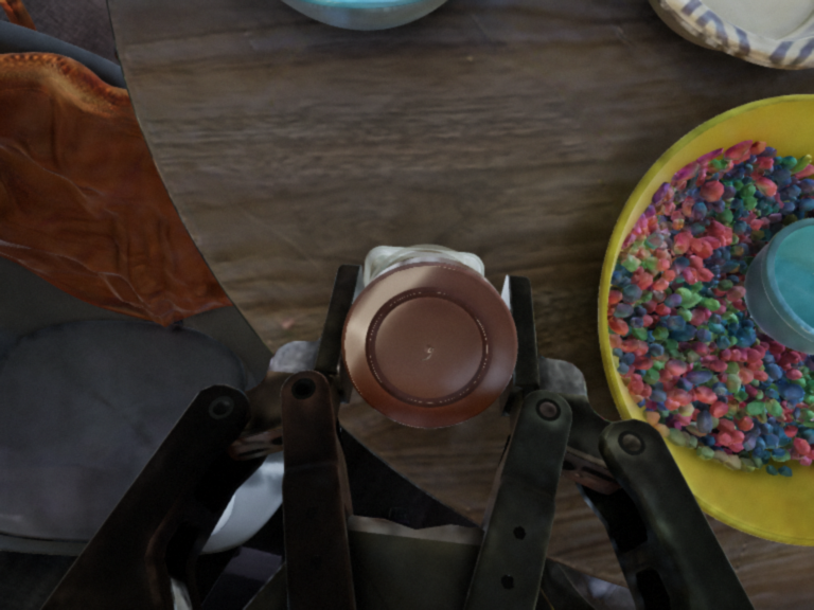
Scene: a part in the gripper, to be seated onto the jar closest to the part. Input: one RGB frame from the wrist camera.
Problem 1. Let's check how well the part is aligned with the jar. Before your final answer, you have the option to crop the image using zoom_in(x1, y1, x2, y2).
zoom_in(220, 190, 540, 510)
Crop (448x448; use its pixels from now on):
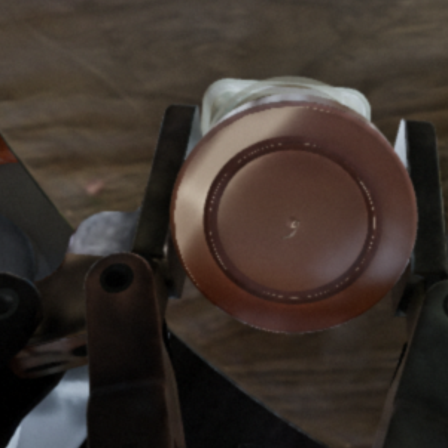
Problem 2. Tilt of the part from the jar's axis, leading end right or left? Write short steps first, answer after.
Leading end at (293, 203)
10 mm back along its center line: (292, 219)
If it were straight, that would be at (298, 205)
The difference has a component of 5.8 px left
At about 5.47 px/mm, that's 5.8 / 5.47 = 1.1 mm
Its tail end leans asin(1.1 / 10) = 6° that way, so its leading end points right
Answer: Right
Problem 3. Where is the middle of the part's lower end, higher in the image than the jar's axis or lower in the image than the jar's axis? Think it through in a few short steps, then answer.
Leading end at (293, 203), jar at (290, 164)
Gap along the axis ≈ 11.3 mm
Pushed straight on, it lands at (288, 201)
Its miss has a component of 36.9 px down in the image
Scale that way ≈ 4.65 px/mm
Offset = 36.9 / 4.65 = 7.9 mm
Answer: Lower
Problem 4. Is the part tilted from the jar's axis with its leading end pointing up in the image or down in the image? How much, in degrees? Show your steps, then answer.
Leading end at (293, 203)
10 mm back along its center line: (292, 219)
If it were straight, that would be at (298, 205)
The difference has a component of 13.8 px down in the image
At about 5.46 px/mm, that's 13.8 / 5.46 = 2.5 mm
Its tail end leans asin(2.5 / 10) = 14° that way, so its leading end points up in the image
Answer: Up, 14°
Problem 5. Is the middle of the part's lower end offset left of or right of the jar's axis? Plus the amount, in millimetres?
Left, 0.4 mm
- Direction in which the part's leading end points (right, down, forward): [0.06, -0.22, 0.97]
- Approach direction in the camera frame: [-0.04, 0.03, 1.00]
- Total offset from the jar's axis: 7.9 mm
